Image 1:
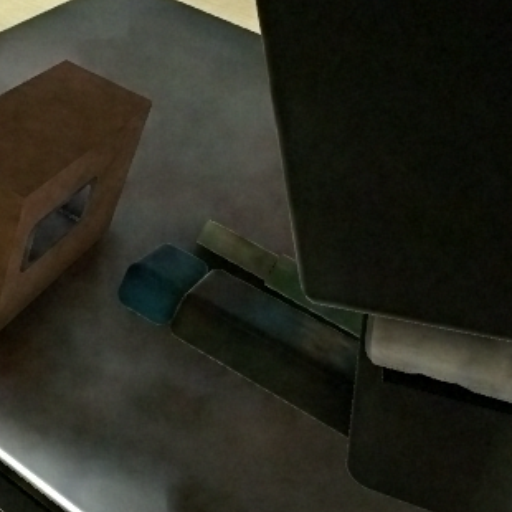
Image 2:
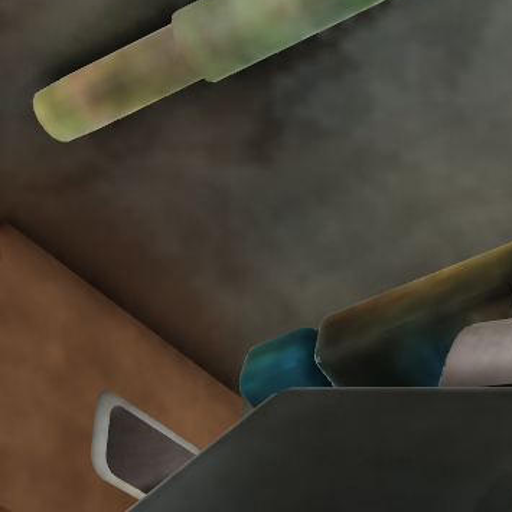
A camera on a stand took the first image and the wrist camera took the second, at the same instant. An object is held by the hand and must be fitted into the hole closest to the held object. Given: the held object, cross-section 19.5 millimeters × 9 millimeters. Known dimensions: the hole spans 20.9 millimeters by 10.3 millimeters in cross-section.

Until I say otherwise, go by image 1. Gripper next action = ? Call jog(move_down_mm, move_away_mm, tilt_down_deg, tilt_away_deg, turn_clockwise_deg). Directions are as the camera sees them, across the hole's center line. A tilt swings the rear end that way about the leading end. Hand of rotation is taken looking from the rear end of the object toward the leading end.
jog(0.1, -0.2, 1, 2, -16)
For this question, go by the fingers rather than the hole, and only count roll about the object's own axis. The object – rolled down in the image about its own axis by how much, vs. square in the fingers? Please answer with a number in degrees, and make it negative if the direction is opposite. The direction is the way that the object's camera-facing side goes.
-10
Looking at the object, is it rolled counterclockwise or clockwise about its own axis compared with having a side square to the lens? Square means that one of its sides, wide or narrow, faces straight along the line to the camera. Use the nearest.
Counterclockwise
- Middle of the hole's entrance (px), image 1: (60, 222)
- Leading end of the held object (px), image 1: (138, 267)
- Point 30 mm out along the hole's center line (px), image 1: (195, 302)
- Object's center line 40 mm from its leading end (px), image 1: (346, 384)
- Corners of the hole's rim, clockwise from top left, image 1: (36, 226), (92, 181), (80, 219), (26, 266)
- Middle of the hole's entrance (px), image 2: (161, 467)
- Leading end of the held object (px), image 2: (276, 416)
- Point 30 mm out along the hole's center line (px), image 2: (359, 383)
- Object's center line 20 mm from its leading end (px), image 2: (413, 364)
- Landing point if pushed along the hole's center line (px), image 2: (160, 465)
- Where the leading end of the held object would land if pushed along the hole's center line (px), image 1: (60, 222)
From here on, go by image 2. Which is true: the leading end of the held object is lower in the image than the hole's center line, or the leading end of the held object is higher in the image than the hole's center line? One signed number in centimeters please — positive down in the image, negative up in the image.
-0.02
